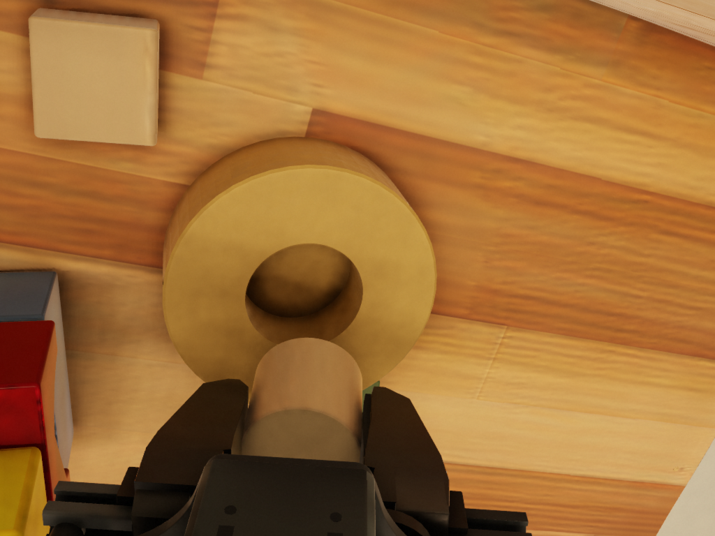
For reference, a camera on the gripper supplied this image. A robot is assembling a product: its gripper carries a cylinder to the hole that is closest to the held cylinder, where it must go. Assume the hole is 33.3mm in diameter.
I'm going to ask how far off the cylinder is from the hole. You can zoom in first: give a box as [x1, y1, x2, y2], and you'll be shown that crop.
[110, 110, 440, 440]
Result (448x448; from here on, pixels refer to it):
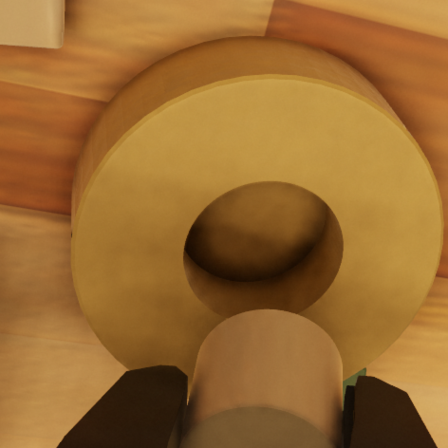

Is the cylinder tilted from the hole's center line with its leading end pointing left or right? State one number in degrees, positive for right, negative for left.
13
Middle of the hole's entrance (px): [264, 254]
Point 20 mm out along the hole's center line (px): [281, 305]

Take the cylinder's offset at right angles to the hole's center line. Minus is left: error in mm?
-5.6 mm
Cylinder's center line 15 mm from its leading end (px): [264, 417]
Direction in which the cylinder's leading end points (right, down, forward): [0.01, -0.49, 0.87]
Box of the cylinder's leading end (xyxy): [197, 307, 342, 424]

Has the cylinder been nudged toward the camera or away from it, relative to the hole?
Away from it
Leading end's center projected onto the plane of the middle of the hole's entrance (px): [257, 324]
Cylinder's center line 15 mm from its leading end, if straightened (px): [282, 413]
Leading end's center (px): [269, 367]
